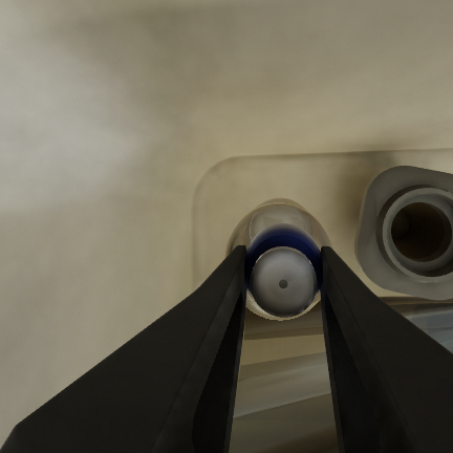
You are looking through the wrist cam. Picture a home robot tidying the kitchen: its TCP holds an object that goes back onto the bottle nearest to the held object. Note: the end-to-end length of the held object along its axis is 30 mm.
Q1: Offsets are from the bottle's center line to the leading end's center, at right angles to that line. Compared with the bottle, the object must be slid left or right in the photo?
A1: Left
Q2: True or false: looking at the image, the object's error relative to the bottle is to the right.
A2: True
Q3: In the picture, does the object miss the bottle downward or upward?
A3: It misses upward in the picture.
